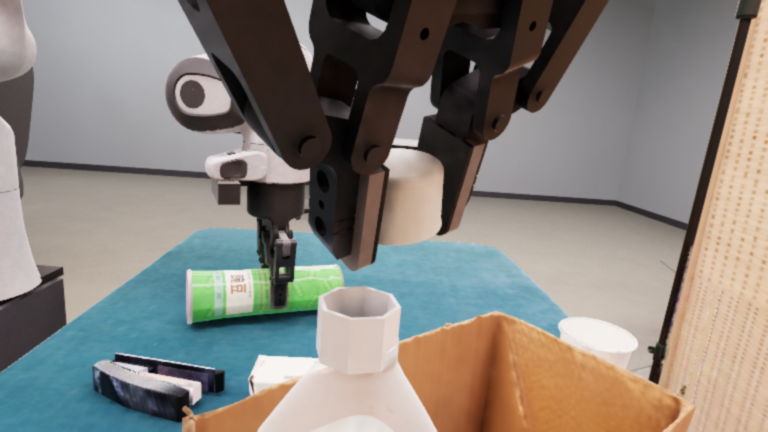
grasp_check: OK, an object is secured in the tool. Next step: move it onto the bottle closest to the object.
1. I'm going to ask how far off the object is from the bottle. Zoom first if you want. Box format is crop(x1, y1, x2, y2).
crop(200, 110, 470, 380)
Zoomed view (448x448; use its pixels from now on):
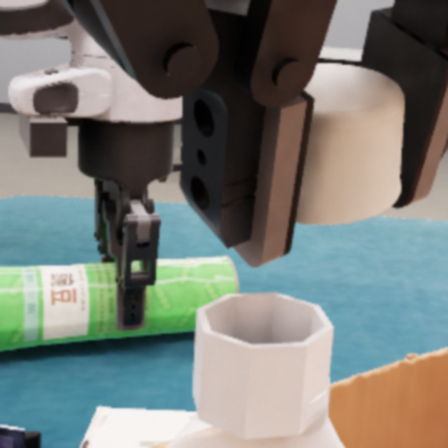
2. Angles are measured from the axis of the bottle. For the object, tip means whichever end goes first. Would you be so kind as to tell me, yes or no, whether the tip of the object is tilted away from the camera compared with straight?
Yes
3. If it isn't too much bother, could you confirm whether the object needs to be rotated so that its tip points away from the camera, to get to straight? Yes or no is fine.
No
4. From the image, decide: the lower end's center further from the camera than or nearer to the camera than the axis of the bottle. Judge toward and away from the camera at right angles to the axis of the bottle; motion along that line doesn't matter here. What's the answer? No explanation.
further
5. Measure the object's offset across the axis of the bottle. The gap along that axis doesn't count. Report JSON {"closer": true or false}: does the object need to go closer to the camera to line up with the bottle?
{"closer": true}
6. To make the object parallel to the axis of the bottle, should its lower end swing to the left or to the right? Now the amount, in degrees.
4° left
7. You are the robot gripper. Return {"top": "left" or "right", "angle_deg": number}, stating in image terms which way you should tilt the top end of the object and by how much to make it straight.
{"top": "right", "angle_deg": 4}
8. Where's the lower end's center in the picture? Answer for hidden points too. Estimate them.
(321, 185)
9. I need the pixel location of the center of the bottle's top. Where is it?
(264, 317)
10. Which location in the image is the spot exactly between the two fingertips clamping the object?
(321, 182)
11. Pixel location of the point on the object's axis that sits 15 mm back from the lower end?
(322, 117)
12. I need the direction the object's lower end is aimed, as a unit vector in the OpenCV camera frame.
[0.00, 0.89, 0.45]
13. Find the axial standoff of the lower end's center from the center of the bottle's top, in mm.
23
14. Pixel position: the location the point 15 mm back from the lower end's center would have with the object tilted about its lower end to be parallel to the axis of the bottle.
(327, 112)
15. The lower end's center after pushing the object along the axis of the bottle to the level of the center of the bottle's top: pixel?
(311, 291)
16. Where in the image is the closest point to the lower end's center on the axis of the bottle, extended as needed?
(273, 200)
